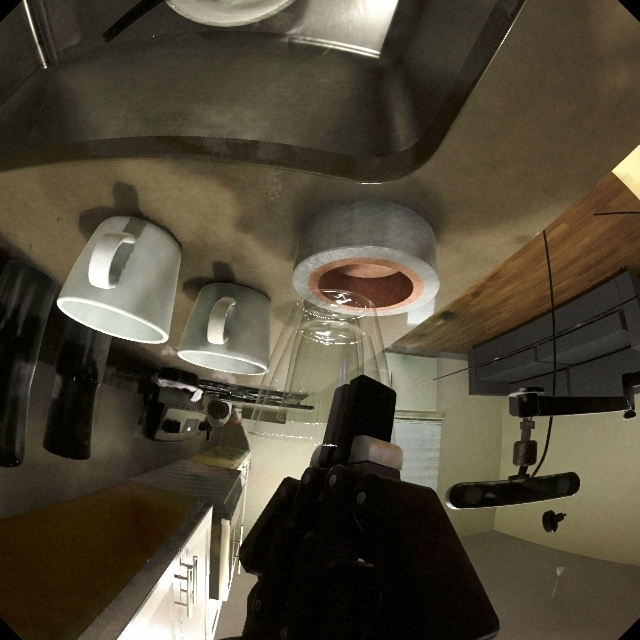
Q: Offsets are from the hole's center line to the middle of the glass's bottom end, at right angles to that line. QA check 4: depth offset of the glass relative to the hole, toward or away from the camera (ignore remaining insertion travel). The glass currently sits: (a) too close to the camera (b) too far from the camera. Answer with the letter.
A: a
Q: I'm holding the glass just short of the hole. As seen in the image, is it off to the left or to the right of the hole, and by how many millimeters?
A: To the left, 18 mm
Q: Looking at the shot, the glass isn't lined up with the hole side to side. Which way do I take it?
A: Right
